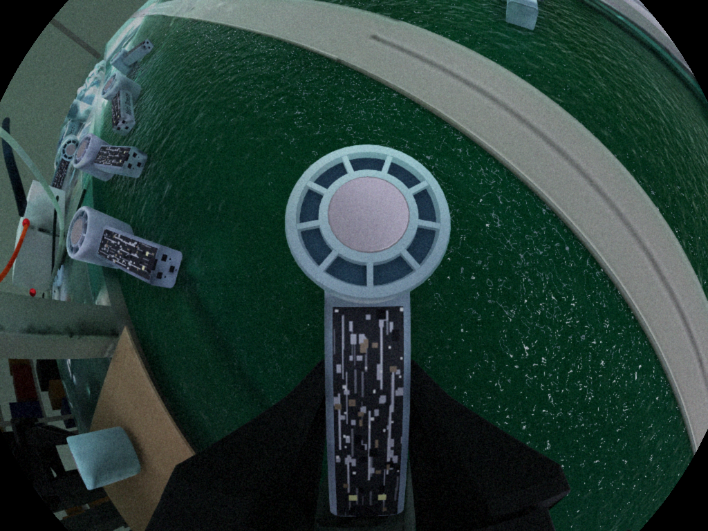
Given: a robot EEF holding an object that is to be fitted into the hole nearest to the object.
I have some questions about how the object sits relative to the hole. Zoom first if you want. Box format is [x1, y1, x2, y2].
[200, 231, 500, 531]
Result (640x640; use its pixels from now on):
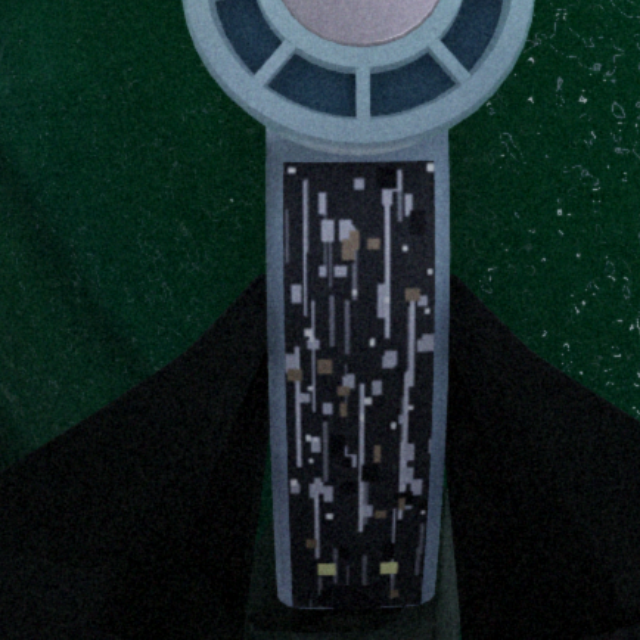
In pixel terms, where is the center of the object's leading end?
(355,566)
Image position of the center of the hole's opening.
(332,587)
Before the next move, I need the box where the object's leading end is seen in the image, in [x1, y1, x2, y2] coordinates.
[274, 526, 438, 609]
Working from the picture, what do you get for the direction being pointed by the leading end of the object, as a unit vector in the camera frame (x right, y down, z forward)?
[0.01, 0.98, -0.18]
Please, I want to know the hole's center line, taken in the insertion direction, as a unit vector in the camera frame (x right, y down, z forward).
[0.22, 0.95, -0.22]
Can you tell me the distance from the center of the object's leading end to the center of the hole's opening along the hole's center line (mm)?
6.9
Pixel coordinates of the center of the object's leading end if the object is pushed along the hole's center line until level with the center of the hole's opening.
(361,588)
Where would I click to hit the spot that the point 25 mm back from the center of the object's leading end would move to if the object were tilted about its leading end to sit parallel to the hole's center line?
(329,476)
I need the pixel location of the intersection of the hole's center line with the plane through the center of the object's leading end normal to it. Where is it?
(325,566)
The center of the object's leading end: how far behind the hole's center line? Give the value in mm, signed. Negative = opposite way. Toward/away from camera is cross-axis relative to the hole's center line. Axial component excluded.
-3.1
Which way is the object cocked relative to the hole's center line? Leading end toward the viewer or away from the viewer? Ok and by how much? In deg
4° away
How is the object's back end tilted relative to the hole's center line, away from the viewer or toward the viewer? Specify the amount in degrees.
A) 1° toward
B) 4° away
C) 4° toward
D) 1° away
C
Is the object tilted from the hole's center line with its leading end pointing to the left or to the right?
Left
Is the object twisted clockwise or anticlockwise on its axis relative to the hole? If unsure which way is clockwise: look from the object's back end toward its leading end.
Anticlockwise
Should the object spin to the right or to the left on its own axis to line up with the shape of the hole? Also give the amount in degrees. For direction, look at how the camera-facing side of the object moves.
11° left
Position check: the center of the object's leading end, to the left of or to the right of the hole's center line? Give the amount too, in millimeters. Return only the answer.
6.0 mm right
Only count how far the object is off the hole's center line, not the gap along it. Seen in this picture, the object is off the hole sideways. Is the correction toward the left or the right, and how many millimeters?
Toward the left, 6.0 mm
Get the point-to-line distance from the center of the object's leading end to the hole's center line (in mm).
6.7
